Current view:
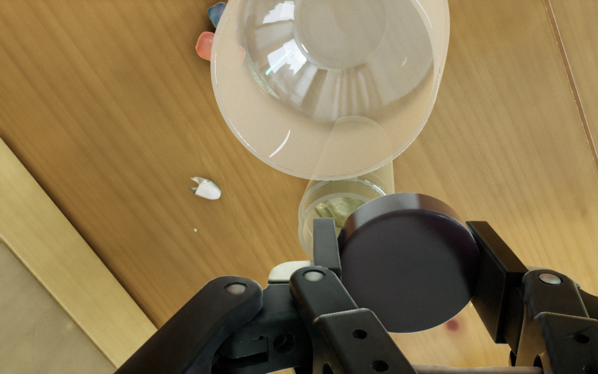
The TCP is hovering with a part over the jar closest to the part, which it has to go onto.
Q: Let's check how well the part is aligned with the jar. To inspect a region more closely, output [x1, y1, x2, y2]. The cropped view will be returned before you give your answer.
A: [180, 24, 530, 374]
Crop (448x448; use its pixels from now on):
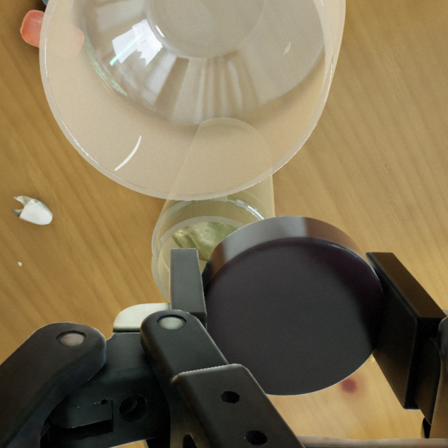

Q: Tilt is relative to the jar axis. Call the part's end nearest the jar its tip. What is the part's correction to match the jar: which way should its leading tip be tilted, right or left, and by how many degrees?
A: Right, 7 degrees

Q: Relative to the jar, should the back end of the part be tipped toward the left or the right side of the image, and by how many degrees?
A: Toward the left side, 7 degrees

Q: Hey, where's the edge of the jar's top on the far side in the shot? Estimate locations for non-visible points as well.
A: (212, 319)

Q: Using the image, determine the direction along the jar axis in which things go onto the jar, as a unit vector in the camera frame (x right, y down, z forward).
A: [0.14, -0.46, 0.88]

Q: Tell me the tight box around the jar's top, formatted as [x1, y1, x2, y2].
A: [151, 216, 273, 318]

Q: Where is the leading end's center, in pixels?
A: (282, 295)

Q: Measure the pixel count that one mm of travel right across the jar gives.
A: 3.2

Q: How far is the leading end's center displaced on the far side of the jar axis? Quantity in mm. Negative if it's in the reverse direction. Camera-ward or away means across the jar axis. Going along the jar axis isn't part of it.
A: -16.3

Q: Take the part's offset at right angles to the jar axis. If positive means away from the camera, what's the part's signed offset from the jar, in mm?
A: -16.3 mm

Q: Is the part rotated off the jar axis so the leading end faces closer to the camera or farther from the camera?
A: Farther

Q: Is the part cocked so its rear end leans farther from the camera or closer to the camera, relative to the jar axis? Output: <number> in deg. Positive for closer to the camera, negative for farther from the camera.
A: 3

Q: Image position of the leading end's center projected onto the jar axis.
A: (204, 342)

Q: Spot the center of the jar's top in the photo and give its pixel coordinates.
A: (211, 269)

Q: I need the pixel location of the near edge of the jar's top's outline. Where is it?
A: (211, 215)

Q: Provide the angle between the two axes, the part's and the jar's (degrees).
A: 7
